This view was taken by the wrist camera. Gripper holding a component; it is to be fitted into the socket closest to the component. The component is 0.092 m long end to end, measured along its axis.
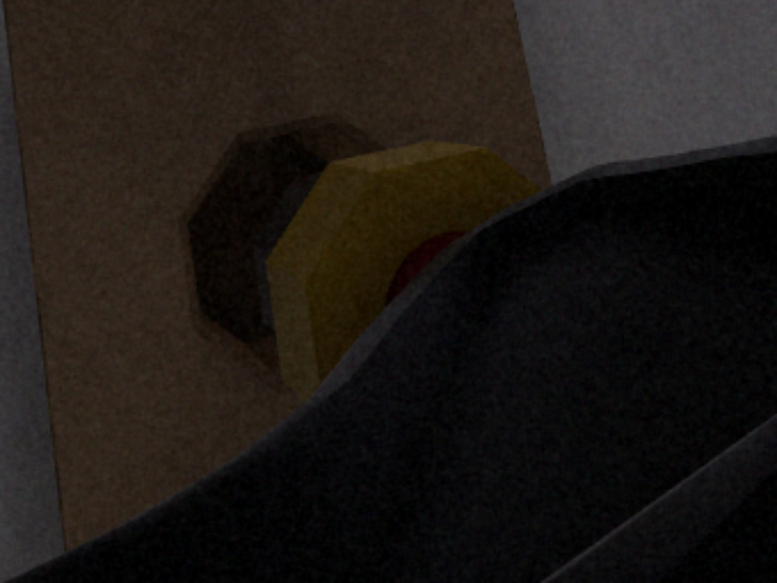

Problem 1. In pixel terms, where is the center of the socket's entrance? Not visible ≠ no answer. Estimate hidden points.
(308, 248)
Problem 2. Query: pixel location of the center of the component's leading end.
(343, 261)
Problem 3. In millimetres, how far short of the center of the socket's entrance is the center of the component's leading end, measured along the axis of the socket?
Unclear when looking along the axis: roughly 11 to 28 mm. A look from the side would settle it.
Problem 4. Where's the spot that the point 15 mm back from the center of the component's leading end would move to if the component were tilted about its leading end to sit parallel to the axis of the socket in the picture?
(374, 271)
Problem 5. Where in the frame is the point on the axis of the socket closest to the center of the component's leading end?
(346, 259)
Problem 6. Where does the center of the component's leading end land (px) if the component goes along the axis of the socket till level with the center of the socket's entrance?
(305, 249)
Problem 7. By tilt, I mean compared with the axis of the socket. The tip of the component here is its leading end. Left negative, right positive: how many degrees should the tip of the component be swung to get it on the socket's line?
6°
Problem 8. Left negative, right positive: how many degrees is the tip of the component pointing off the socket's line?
-6°
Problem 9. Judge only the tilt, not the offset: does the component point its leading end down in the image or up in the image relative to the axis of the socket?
Up
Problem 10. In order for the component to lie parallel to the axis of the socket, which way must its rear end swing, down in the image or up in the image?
Up
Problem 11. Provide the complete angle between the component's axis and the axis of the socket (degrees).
7°
